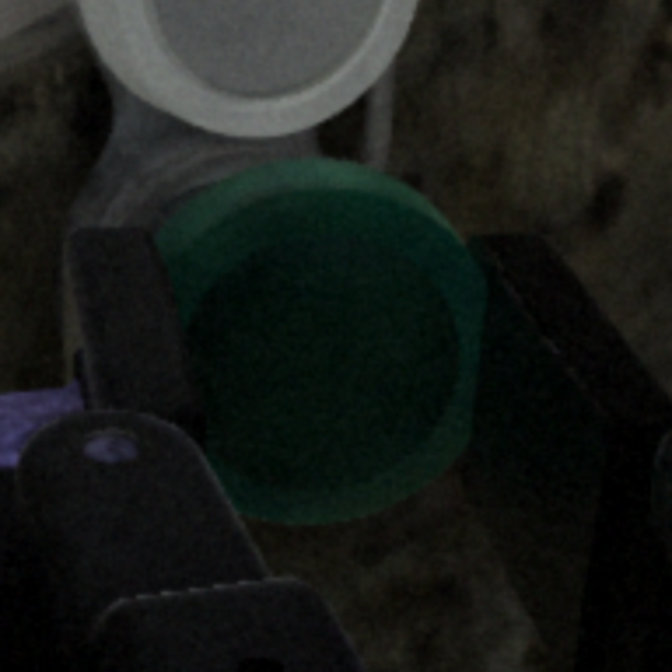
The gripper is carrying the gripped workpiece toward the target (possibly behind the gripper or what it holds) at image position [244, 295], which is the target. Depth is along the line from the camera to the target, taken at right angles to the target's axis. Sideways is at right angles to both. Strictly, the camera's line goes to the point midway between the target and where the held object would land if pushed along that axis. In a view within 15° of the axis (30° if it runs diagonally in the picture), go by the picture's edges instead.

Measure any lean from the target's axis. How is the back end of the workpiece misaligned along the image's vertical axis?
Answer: Tilted down
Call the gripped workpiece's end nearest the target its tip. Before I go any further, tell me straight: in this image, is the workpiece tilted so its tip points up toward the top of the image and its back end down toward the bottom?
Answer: Yes
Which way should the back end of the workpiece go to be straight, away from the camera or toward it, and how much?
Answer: Away from the camera, 10 degrees.
